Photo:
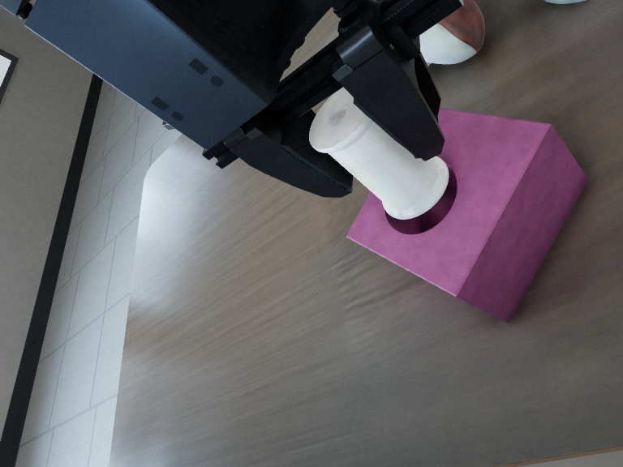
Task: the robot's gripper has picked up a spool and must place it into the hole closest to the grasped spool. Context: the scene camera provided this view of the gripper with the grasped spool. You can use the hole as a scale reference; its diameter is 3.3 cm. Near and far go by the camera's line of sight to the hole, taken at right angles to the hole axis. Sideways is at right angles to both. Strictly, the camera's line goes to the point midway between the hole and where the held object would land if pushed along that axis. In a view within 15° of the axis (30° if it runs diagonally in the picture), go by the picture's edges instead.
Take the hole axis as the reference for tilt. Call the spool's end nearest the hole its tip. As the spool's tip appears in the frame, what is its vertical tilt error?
Tip tilted down
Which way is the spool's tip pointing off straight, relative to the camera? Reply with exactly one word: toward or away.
toward
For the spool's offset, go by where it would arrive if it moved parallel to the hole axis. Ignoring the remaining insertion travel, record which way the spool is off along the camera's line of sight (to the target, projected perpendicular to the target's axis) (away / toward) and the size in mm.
Away, 2.1 mm
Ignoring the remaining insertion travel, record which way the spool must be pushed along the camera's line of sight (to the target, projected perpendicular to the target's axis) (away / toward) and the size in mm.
Toward, 2.1 mm
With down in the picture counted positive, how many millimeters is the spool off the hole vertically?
-1.8 mm
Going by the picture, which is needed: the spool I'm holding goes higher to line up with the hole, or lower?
lower
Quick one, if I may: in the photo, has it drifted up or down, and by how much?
Up, 1.8 mm
